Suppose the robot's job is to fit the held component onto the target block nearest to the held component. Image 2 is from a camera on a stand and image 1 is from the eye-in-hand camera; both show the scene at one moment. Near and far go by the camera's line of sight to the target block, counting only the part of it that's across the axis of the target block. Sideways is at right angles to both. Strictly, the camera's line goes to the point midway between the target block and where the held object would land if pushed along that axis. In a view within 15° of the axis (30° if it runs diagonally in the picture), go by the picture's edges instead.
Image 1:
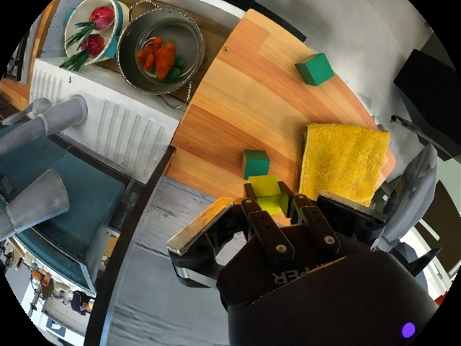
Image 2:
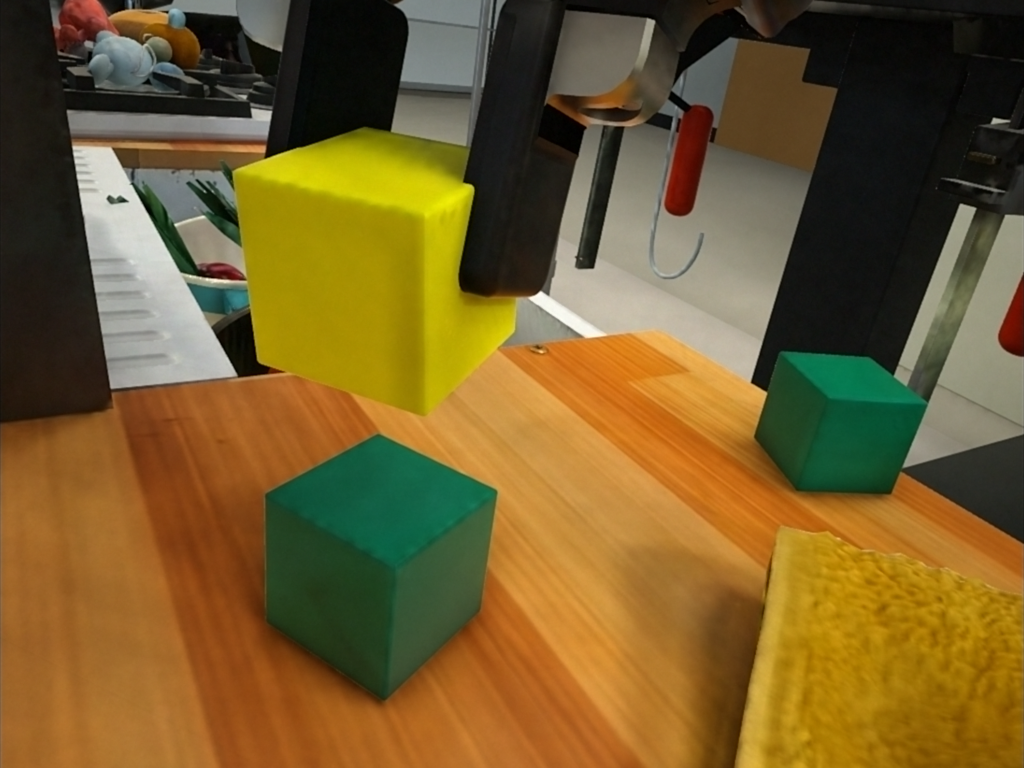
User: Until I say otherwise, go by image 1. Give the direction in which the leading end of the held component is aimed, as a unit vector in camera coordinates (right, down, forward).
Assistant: [-0.03, -0.63, 0.78]
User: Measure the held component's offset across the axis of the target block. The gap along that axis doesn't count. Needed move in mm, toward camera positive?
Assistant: 2 mm
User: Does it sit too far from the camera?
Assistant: Yes.
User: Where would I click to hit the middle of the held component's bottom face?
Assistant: (262,185)
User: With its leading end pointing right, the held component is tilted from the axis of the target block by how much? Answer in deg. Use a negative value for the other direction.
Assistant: +3
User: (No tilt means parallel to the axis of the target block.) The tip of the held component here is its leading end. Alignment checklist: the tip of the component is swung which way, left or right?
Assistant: right
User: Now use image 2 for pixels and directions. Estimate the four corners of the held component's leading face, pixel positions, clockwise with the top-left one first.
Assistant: (255,364), (367,292), (515,332), (425,419)
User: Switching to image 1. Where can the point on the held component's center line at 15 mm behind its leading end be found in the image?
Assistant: (264,195)
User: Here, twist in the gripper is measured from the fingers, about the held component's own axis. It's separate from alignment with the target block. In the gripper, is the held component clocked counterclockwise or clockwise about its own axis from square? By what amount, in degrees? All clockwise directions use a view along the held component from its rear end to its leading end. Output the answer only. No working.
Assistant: 2° counterclockwise
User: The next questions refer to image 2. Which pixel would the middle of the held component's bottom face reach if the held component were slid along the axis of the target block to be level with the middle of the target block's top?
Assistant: (382,496)
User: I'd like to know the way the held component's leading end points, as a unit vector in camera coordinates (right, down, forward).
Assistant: [-0.06, 0.85, 0.53]
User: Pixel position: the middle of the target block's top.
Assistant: (385,490)
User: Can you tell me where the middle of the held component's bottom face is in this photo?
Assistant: (392,347)
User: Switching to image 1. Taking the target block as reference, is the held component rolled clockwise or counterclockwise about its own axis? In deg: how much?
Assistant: 8° counterclockwise
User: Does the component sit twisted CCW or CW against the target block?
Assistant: It sits twisted 8° CCW.
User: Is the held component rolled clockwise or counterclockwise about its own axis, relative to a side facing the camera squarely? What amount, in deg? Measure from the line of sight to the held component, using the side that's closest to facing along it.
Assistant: 13° clockwise
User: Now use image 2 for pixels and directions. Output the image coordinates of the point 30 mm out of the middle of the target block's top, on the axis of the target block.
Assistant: (397,333)
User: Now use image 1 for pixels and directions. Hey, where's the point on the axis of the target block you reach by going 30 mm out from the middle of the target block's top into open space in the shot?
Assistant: (261,185)
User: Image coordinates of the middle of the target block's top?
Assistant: (257,170)
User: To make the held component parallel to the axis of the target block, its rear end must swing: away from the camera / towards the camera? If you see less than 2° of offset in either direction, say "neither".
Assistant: towards
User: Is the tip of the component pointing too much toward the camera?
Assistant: Yes
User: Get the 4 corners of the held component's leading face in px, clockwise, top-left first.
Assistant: (248,176), (276,174), (273,193), (248,195)
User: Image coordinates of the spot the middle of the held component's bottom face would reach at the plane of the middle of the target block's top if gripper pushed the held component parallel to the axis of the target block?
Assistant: (257,171)
